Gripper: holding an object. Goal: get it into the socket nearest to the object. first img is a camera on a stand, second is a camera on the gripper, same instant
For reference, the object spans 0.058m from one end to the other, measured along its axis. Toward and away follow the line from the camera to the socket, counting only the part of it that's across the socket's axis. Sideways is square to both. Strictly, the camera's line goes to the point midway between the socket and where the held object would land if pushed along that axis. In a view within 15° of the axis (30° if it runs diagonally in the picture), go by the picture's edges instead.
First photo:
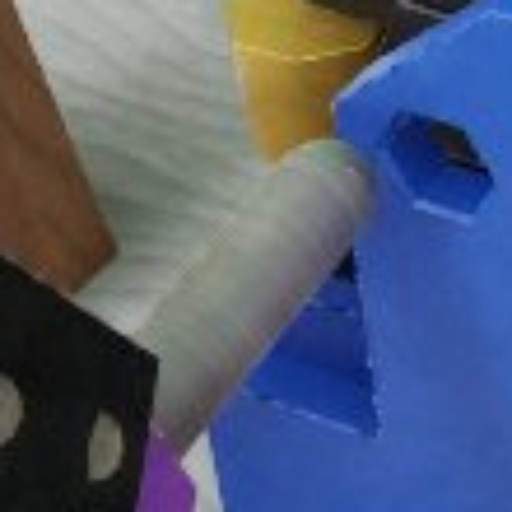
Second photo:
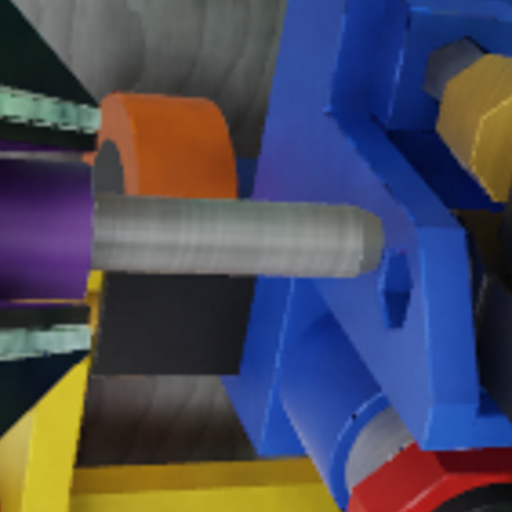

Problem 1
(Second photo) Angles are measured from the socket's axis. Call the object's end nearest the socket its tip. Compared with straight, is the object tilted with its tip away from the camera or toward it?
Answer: It's tilted with its tip toward the camera.
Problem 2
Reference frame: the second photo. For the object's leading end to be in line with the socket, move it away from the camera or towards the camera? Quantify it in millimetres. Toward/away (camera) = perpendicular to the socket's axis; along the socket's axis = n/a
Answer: away, 3 mm
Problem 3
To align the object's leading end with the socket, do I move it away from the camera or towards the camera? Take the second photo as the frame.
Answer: away
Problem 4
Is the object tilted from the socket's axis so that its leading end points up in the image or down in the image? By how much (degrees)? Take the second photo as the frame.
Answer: 0°
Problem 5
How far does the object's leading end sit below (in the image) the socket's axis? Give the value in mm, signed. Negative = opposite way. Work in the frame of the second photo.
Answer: -5
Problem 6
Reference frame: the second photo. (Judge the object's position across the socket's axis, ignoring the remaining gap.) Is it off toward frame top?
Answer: Yes
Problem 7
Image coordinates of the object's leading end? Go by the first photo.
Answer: (344, 169)
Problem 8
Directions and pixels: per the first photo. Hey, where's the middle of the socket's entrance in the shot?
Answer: (437, 167)
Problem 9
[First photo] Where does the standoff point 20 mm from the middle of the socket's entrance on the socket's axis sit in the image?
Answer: (281, 333)
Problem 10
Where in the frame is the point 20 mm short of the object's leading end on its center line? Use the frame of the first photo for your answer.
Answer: (192, 352)
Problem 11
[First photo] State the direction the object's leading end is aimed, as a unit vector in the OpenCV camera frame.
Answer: [0.43, -0.61, 0.66]
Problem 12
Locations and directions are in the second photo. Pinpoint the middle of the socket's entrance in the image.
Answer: (395, 288)
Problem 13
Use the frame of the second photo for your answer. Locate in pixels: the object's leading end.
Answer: (375, 242)
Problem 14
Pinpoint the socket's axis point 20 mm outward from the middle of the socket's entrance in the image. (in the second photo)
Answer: (215, 283)
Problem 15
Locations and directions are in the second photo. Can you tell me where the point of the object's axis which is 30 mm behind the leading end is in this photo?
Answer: (86, 231)
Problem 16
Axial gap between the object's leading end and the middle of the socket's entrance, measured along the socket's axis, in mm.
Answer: 4 mm
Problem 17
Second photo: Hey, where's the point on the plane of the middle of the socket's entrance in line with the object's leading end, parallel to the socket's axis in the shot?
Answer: (406, 243)
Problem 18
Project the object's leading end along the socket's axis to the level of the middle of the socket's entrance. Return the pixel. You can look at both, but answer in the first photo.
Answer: (370, 142)
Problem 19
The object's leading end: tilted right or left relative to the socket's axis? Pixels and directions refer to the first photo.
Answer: left
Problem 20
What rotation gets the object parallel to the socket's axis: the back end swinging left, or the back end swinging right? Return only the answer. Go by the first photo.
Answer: left
